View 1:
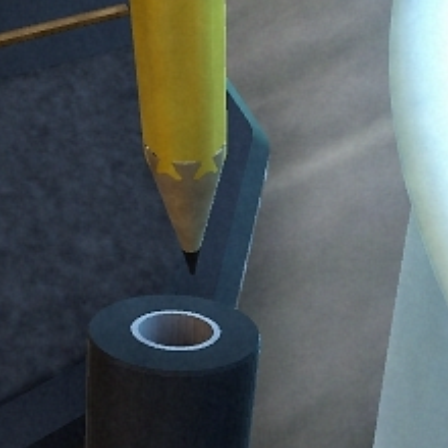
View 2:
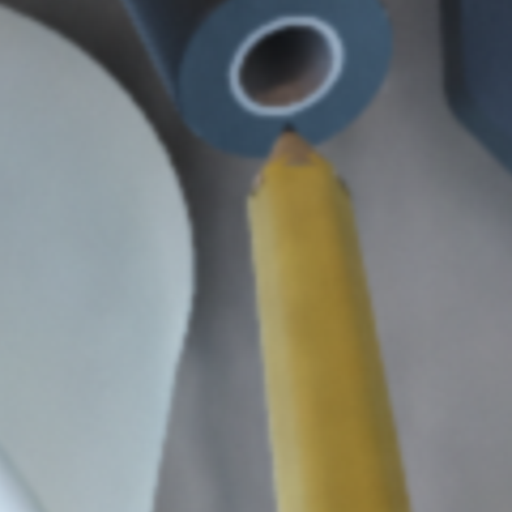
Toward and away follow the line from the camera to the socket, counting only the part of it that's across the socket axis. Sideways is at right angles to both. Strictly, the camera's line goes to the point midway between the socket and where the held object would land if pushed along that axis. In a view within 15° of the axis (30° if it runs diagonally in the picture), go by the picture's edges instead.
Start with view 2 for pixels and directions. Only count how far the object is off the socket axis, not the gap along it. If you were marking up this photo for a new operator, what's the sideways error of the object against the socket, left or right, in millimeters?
Left, 2.2 mm

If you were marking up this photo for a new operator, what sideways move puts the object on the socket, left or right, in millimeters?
Right, 2.2 mm

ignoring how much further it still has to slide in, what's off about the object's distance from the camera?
it's too close

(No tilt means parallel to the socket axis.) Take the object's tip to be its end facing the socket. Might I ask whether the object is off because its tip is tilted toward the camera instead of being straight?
No

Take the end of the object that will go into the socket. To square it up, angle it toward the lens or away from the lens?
Toward the lens

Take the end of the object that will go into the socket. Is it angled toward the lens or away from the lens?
Away from the lens

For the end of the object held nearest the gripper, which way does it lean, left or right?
left
